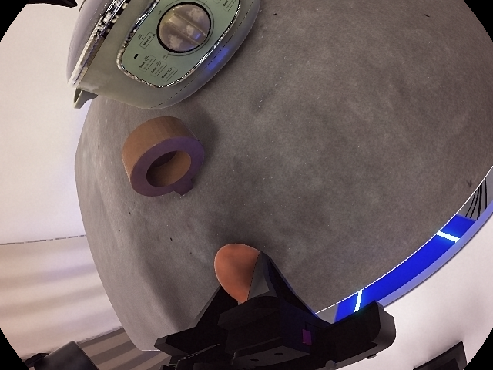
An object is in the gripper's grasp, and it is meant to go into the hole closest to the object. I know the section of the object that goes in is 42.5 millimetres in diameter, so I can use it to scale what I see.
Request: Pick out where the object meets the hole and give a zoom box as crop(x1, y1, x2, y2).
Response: crop(90, 120, 290, 320)
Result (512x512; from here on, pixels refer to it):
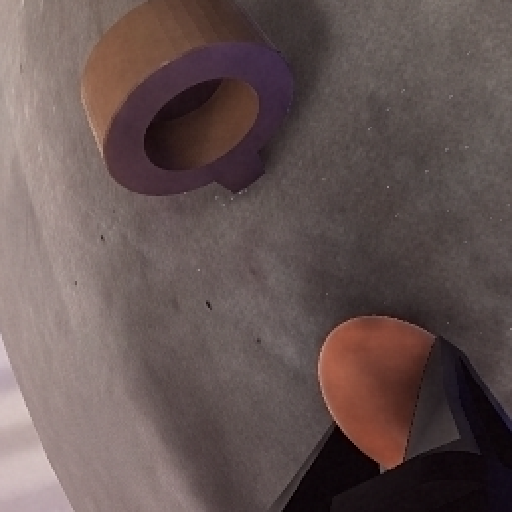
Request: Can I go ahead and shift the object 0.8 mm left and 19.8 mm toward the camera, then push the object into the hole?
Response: No. Swing the object's rear end 10° left, pivoting on its leading end. Then make that move, and guide it straight in.
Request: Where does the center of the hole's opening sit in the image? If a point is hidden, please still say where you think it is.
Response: (203, 127)
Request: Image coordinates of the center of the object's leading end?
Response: (334, 330)
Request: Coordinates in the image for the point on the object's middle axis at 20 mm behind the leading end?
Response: (378, 374)
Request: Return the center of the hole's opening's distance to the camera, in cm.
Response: 17.9 cm
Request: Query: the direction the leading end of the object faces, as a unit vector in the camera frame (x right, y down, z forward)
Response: [-0.72, -0.62, 0.30]
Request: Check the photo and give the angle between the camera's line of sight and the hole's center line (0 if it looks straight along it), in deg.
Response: 53°
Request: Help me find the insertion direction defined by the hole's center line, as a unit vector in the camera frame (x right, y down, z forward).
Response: [-0.59, -0.73, 0.34]
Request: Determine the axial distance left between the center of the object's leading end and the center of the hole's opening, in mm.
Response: 79.2 mm
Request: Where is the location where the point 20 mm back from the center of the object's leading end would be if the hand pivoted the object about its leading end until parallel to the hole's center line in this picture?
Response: (370, 381)
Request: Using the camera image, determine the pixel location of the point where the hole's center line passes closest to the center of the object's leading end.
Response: (325, 322)
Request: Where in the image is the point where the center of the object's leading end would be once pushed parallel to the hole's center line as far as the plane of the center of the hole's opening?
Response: (220, 153)
